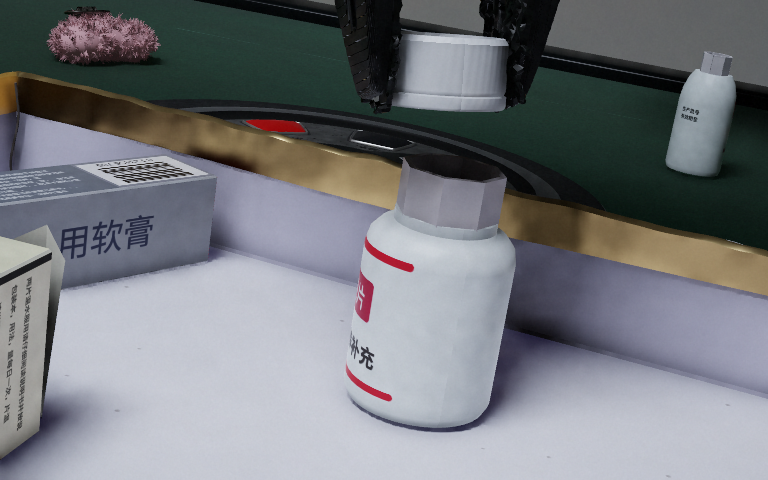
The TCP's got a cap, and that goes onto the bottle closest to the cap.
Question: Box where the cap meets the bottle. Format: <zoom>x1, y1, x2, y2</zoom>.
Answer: <zoom>320, 0, 570, 250</zoom>
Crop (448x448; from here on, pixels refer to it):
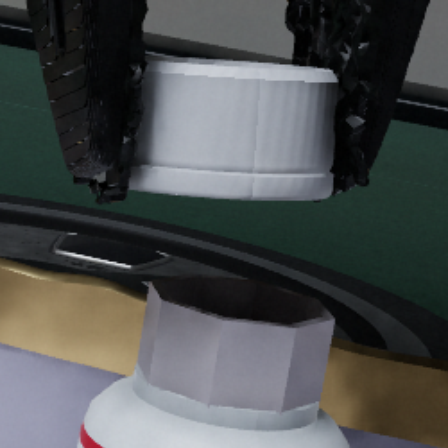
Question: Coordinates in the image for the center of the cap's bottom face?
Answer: (211, 187)
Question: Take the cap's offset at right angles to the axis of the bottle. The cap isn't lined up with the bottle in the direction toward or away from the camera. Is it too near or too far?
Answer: Too near
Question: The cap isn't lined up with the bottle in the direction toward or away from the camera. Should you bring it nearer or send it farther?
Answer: Farther
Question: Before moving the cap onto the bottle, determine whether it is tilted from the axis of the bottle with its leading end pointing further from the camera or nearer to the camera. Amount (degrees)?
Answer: 6° nearer
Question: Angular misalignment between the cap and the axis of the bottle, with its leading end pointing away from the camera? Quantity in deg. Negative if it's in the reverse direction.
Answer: -6
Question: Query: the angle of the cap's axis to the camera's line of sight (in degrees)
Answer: 85
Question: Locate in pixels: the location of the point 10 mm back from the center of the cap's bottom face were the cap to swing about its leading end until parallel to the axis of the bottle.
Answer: (224, 108)
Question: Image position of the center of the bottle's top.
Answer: (241, 299)
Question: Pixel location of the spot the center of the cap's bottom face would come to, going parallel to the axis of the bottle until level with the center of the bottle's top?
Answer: (191, 304)
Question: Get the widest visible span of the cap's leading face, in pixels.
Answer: 242
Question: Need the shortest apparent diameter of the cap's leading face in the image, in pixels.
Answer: 20
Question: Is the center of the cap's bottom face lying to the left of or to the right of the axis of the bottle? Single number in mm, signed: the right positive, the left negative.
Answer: -6
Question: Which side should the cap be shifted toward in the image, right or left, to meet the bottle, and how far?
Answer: Right, 6 mm
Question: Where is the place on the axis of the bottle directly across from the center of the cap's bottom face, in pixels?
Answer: (261, 185)
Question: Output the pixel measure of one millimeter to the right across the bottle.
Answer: 7.8
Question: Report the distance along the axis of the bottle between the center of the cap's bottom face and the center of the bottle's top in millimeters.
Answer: 15 mm
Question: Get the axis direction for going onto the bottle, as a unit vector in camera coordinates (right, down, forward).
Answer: [-0.15, 0.94, 0.30]
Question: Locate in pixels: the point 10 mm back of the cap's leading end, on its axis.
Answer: (217, 106)
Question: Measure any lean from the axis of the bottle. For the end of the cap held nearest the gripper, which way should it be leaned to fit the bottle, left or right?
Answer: right
